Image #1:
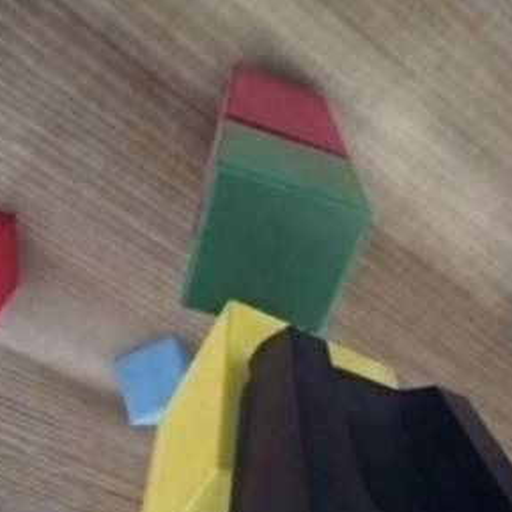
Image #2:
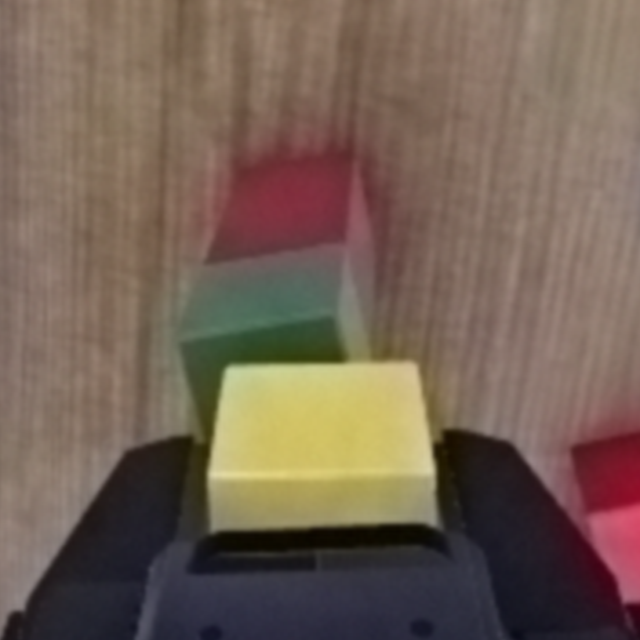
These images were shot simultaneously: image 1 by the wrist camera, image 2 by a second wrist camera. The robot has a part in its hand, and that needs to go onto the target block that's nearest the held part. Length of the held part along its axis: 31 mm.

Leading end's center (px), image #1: [271, 395]
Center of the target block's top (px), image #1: [271, 263]
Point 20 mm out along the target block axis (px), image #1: [273, 322]
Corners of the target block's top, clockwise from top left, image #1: [213, 160], [376, 212], [317, 345], [177, 309]
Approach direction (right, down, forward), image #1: [-0.01, -0.63, 0.78]
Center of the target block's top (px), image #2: [272, 398]
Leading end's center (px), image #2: [323, 449]
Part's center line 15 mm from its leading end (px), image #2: [323, 505]
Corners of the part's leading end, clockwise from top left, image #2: [224, 364], [416, 359], [418, 531], [233, 535]
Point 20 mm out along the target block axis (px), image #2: [259, 463]
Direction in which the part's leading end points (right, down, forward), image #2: [0.02, -0.21, 0.98]
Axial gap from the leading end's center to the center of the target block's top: 0.024 m
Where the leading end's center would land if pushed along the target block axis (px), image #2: [331, 371]
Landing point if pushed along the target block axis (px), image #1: [269, 317]
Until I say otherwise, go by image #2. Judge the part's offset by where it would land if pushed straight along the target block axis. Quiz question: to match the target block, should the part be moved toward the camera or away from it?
Away from it
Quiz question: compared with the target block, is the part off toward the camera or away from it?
Toward it
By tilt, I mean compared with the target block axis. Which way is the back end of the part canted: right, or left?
It's canted right.
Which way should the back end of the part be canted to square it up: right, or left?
It should be canted left.
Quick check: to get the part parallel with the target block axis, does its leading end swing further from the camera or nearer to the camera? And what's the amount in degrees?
Nearer, 2°
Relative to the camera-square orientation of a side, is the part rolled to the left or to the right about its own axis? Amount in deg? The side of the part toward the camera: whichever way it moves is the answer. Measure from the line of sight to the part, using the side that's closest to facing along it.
Left, 1°
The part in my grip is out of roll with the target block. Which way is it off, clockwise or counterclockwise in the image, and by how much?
Clockwise, by 11°.
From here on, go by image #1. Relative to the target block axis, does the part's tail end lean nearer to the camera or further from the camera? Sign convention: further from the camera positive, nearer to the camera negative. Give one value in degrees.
4
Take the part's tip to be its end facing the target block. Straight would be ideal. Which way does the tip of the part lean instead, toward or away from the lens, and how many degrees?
Toward the lens, 4°
